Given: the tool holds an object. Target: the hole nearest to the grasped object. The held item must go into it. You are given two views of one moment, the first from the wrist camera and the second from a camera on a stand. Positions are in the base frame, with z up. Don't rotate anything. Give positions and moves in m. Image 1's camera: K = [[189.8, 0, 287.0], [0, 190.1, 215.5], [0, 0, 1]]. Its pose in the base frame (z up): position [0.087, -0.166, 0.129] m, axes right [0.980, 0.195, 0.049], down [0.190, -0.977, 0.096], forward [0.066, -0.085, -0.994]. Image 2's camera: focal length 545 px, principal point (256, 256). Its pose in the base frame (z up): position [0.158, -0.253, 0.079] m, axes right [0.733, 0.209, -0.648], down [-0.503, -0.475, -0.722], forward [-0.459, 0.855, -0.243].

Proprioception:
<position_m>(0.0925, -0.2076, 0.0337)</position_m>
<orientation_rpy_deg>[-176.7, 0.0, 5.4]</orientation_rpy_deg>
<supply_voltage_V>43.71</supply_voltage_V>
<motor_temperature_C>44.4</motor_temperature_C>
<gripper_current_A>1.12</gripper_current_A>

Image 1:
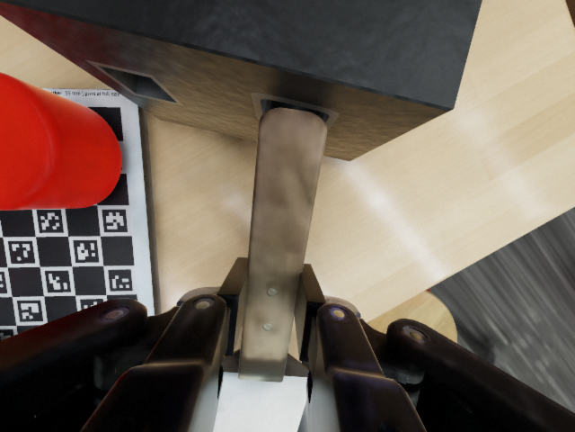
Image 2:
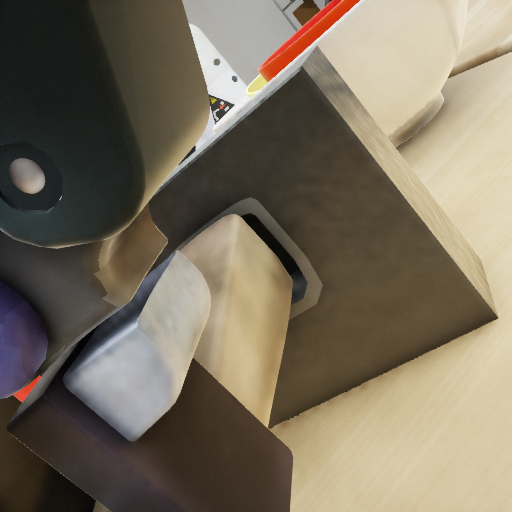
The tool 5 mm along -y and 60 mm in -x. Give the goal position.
(0.0325, -0.2126, 0.0337)
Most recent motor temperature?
44.4 C
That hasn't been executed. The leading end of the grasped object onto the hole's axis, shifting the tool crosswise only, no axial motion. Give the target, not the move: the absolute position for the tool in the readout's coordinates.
(0.0924, -0.2076, 0.0299)
